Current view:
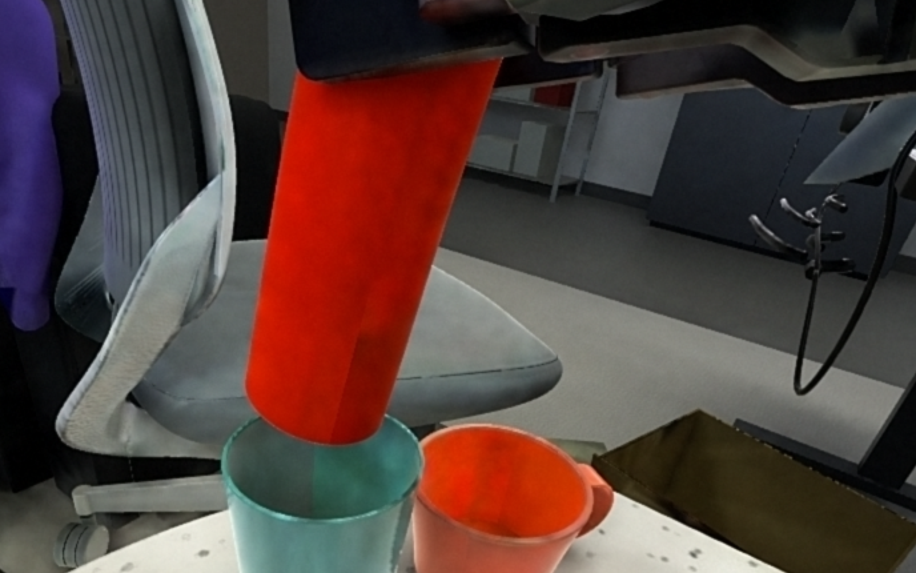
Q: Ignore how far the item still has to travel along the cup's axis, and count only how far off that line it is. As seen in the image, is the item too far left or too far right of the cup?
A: Too far left

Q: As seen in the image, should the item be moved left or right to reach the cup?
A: Right

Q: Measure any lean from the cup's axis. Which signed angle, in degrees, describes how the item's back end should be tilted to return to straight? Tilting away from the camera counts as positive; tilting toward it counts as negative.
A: +3°

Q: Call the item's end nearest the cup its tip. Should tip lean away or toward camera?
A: toward

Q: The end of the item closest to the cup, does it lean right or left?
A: It leans left.

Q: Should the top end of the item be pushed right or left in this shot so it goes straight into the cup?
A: Left.

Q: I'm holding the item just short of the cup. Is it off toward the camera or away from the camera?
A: It's off away from the camera.

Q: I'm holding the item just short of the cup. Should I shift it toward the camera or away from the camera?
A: I should shift it toward the camera.

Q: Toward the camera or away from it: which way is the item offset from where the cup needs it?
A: Away
